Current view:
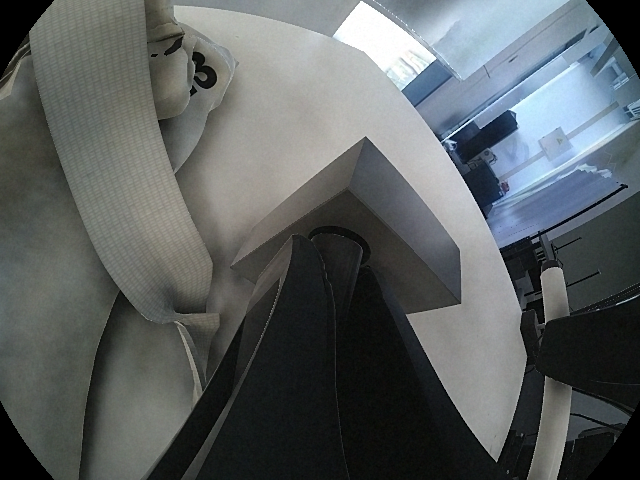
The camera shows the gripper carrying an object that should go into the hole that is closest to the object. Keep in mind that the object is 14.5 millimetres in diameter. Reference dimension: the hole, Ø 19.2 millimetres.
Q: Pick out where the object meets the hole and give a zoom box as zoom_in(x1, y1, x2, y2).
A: zoom_in(280, 160, 400, 280)
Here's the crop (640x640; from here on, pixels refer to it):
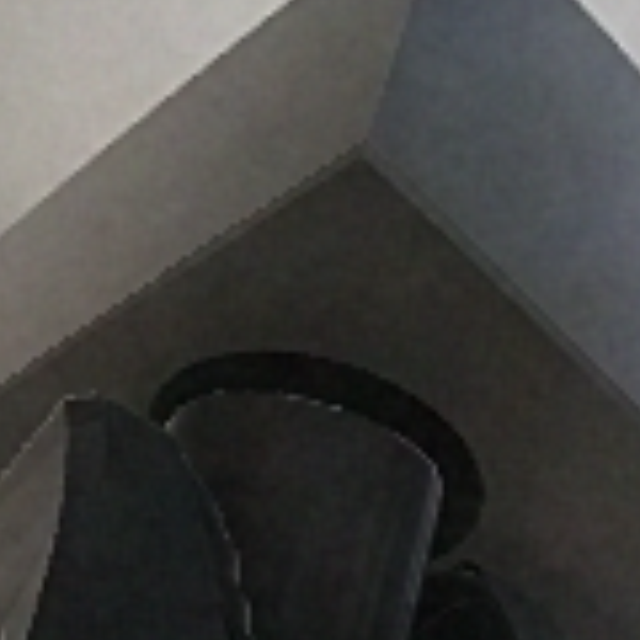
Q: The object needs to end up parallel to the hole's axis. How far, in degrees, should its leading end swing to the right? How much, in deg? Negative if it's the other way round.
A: +2
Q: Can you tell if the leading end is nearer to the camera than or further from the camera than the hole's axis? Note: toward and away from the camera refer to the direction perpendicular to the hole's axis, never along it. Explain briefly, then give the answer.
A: Leading end at [305, 461], hole at [312, 471]
Gap along the axis ≈ 3.1 mm
Pushed straight in, it lands at [319, 416]
Its miss has a component of 54.3 px nearer to the camera
Scale that way ≈ 11.07 px/mm
Offset = 54.3 / 11.07 = 4.9 mm
=> nearer
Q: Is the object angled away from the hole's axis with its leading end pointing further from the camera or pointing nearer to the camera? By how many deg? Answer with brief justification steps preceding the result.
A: If it were straight, the object would be seen about 54° from end-on
It's seen about 66° from end-on
Its rear end leans 66 - 54 = 12° further from the camera, so its leading end points nearer to the camera
=> 12 degrees nearer
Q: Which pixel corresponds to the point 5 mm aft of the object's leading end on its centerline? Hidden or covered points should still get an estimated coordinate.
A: [280, 550]
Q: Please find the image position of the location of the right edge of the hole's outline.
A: [476, 523]
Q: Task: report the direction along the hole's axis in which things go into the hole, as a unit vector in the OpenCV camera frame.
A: [0.29, -0.76, 0.58]
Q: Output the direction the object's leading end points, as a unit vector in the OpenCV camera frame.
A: [0.27, -0.87, 0.42]
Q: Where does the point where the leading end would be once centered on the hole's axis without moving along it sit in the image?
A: [298, 515]
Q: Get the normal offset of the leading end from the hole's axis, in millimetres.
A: 4.9
